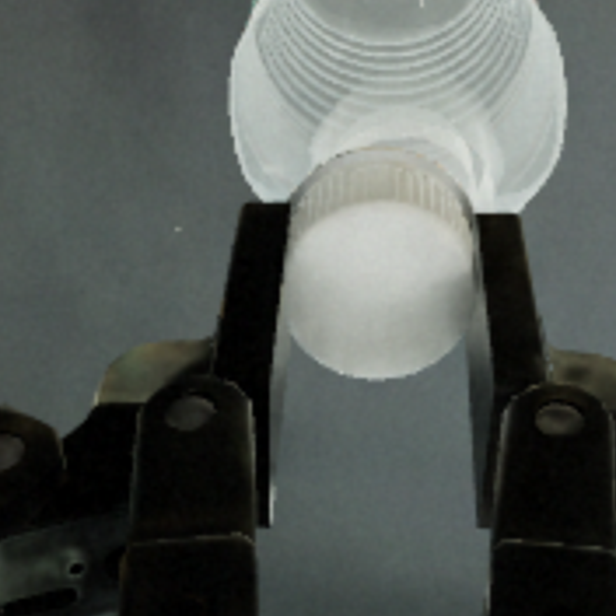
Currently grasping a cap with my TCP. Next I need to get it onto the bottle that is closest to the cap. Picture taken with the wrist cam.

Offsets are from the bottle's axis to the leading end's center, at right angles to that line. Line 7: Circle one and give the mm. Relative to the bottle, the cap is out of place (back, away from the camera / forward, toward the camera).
Forward, toward the camera, 2 mm

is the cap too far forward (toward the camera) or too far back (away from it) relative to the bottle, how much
too far forward, 2 mm

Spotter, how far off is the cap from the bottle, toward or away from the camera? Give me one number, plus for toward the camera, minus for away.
+2 mm

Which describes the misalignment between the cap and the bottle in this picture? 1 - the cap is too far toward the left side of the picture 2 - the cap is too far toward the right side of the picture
1

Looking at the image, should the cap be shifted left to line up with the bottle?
No
